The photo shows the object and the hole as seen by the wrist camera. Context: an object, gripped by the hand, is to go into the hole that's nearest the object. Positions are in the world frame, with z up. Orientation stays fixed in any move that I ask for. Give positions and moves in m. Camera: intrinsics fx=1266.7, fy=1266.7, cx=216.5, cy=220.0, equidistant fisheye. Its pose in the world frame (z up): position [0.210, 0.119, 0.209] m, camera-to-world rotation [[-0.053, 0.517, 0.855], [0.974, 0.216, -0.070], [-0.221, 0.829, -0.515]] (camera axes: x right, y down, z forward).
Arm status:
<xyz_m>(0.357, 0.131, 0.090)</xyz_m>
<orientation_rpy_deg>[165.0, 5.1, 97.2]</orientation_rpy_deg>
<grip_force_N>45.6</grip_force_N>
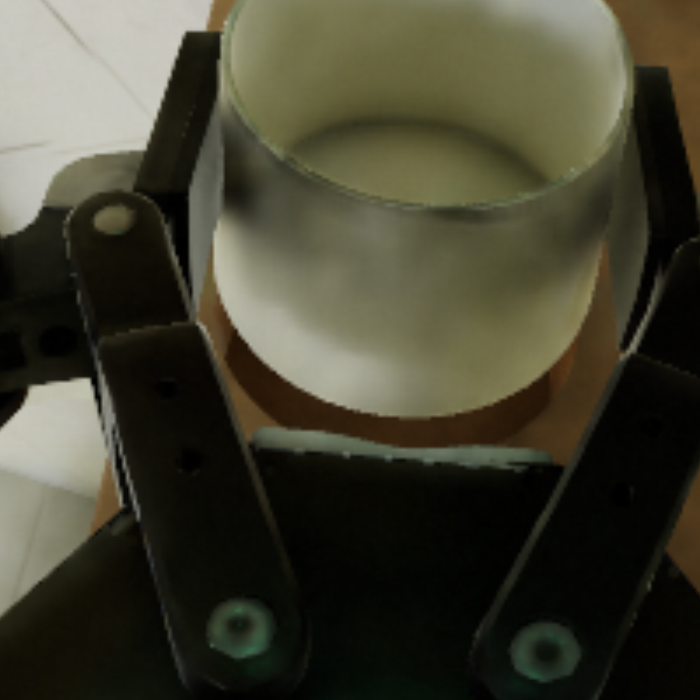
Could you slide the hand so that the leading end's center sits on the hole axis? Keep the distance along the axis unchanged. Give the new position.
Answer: (0.357, 0.131, 0.084)
